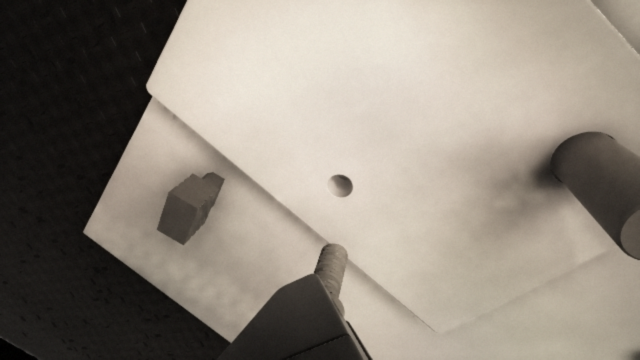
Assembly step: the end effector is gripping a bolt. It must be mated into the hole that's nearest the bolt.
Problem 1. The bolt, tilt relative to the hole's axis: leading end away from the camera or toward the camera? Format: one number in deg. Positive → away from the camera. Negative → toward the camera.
0
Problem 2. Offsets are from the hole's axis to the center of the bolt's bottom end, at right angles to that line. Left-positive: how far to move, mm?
5.6 mm
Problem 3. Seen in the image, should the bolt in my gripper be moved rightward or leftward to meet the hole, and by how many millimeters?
Leftward, 5.6 mm
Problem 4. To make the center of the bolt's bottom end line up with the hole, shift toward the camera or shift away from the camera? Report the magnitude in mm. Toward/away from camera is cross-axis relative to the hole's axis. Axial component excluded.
Toward, 8.4 mm
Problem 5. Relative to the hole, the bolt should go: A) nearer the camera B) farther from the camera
A
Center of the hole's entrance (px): (339, 186)
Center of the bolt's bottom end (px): (334, 254)
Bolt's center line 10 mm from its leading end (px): (327, 277)
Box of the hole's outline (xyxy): [327, 174, 352, 197]
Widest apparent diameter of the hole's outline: 25 px
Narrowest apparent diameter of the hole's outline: 22 px
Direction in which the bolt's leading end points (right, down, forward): [0.22, -0.45, 0.86]
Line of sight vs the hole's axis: 30°
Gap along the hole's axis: 25.2 mm
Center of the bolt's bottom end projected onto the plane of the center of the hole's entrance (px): (347, 210)
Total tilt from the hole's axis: 1°
